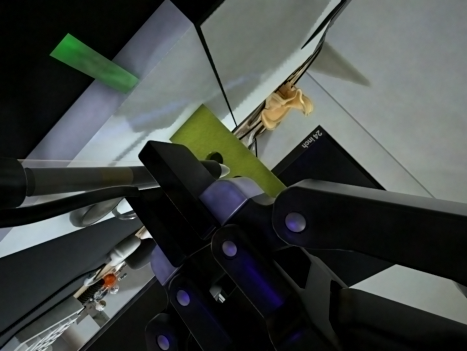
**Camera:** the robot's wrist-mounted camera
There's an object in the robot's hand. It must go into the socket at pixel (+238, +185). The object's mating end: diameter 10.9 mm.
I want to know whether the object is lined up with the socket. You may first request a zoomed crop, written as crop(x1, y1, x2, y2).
crop(190, 130, 290, 230)
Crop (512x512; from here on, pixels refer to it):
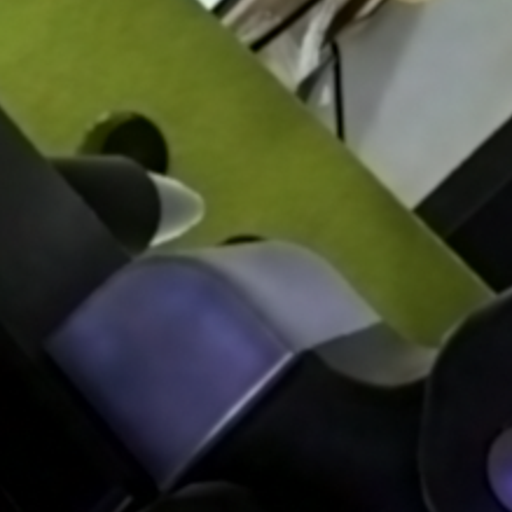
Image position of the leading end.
x=190, y=207
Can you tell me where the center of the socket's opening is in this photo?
x=245, y=283
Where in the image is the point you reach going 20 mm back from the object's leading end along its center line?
x=105, y=212
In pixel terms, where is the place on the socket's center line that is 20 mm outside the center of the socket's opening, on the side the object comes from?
x=233, y=299
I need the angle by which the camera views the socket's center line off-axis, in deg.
7 degrees
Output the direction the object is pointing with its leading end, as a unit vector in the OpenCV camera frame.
[0.42, -0.04, 0.91]
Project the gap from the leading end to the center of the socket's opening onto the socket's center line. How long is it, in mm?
Hard to tell when looking along the axis: probably 4 to 20 mm. A side view would settle it.
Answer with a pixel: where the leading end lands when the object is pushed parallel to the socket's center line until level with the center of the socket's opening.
x=203, y=205
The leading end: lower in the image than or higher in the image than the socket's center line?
higher
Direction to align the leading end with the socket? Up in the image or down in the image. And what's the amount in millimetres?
down, 10 mm
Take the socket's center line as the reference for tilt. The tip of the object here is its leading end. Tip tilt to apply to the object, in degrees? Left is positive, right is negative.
+20°
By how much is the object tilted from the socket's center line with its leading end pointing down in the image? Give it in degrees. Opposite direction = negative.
0
